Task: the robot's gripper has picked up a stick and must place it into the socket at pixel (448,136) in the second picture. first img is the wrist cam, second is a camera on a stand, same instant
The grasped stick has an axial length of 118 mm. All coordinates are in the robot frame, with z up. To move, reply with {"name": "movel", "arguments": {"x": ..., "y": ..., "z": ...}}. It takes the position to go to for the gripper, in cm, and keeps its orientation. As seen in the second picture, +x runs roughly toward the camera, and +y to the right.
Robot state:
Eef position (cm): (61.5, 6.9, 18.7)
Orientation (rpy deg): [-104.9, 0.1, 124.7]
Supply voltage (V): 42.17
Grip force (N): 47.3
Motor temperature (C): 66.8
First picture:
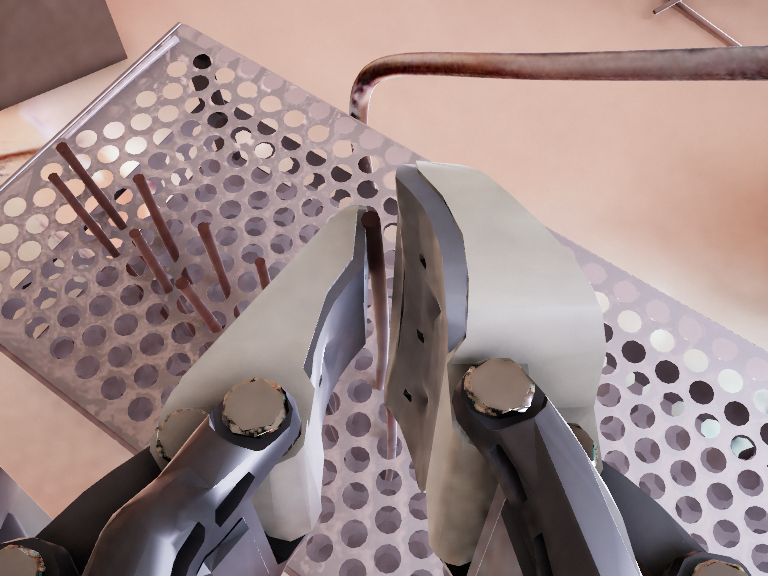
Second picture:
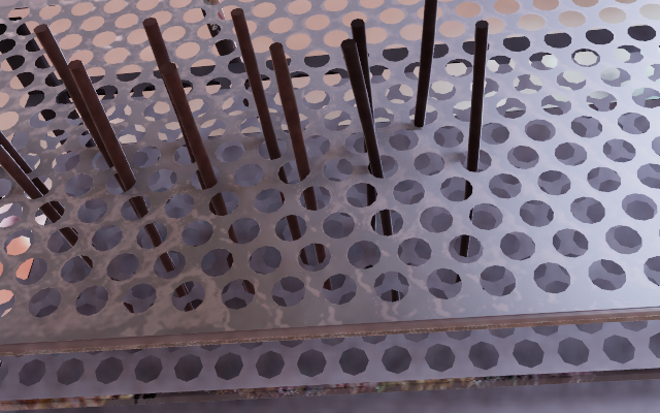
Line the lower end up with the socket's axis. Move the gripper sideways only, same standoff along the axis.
{"name": "movel", "arguments": {"x": 62.0, "y": 7.6, "z": 18.7}}

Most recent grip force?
47.3 N

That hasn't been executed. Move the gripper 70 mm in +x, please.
{"name": "movel", "arguments": {"x": 68.5, "y": 6.9, "z": 18.7}}
